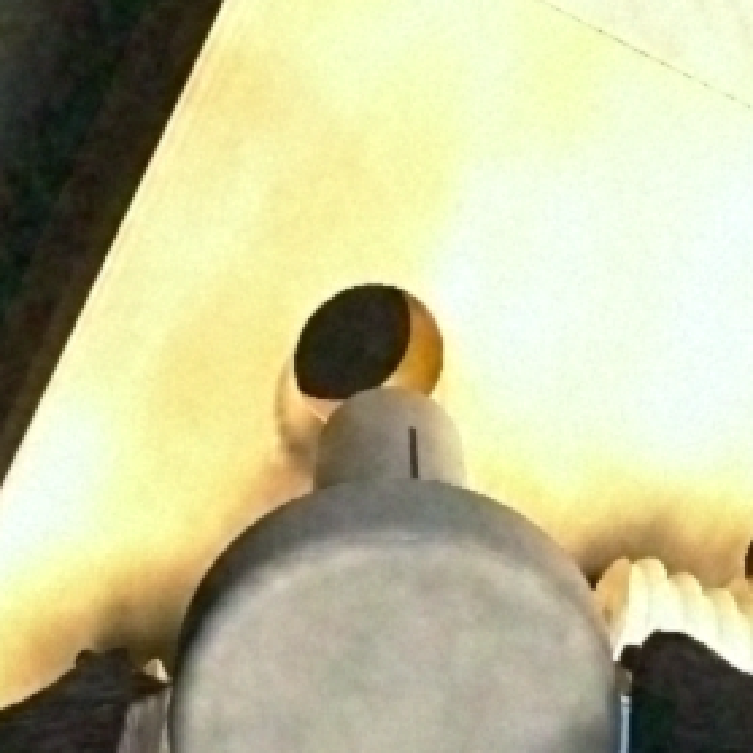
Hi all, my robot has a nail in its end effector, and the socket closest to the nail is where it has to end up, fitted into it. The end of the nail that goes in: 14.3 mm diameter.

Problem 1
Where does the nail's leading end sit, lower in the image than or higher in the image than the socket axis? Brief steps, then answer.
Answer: Leading end at (389, 453), socket at (369, 359)
Gap along the axis ≈ 9.7 mm
Pushed straight in, it lands at (363, 424)
Its miss has a component of 64.1 px toward the bottom of the picture
Scale that way ≈ 9.6 px/mm
Offset = 64.1 / 9.6 = 6.7 mm
Answer: Lower

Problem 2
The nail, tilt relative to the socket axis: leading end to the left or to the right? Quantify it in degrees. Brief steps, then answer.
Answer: Leading end at (389, 453)
50 mm back along its center line: (394, 709)
If it were straight, that would be at (574, 662)
The difference has a component of 172.5 px to the left
At about 13.15 px/mm, that's 172.5 / 13.15 = 13.1 mm
Its rear end leans asin(13.1 / 50) = 15° that way, so its leading end points to the right
Answer: Right, 15 degrees

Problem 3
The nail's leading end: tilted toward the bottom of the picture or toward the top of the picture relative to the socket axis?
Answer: Up
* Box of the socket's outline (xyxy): [294, 284, 443, 433]
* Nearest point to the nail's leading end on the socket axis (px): (396, 386)
